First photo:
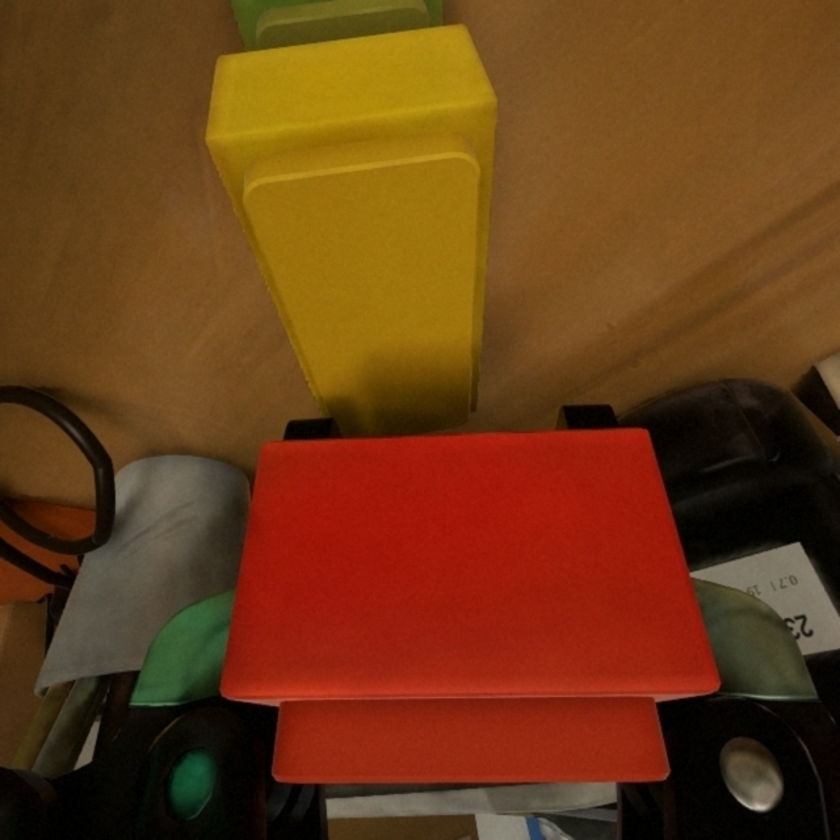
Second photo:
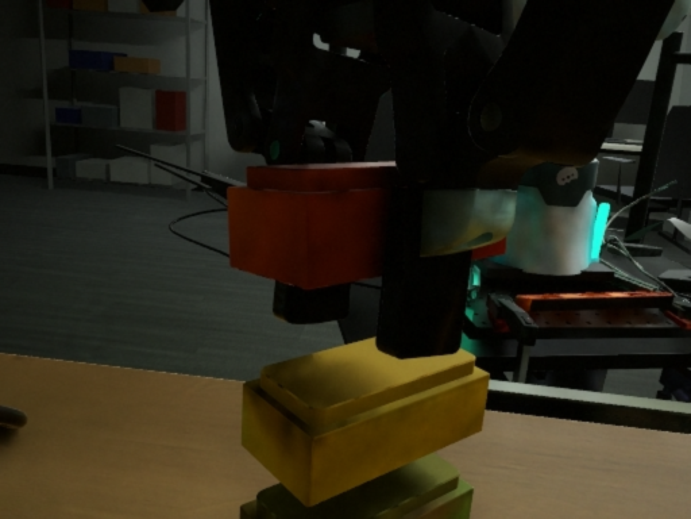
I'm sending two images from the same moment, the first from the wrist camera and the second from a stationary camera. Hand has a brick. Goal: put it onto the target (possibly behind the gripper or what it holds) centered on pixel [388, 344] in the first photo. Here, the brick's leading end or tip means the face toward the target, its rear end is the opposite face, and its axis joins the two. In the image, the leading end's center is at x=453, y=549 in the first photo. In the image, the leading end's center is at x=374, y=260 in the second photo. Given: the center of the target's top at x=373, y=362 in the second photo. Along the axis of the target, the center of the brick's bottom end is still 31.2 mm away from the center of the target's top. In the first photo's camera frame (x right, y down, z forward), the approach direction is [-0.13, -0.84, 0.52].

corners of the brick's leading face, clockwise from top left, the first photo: x=259, y=438, x=649, y=424, x=539, y=599, x=369, y=603
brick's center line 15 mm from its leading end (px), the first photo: x=458, y=673
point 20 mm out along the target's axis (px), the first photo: x=403, y=458
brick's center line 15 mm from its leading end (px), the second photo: x=374, y=200
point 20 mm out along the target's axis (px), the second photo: x=379, y=293
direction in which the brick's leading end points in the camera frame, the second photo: [0.01, 0.98, 0.18]
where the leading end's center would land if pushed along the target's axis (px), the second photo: x=364, y=374
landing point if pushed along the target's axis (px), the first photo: x=421, y=367
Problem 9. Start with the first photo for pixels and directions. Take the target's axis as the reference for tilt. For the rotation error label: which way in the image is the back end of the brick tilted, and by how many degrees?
Left, 7°
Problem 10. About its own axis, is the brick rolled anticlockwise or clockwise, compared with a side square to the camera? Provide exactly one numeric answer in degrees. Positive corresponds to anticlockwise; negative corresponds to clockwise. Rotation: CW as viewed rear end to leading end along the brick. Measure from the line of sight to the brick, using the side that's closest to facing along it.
0
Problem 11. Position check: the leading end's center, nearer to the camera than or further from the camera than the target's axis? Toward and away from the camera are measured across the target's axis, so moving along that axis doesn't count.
further
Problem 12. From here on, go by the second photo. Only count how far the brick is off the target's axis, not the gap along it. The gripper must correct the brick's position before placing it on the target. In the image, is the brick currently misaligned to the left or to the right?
To the left
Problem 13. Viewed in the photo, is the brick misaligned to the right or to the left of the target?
Left
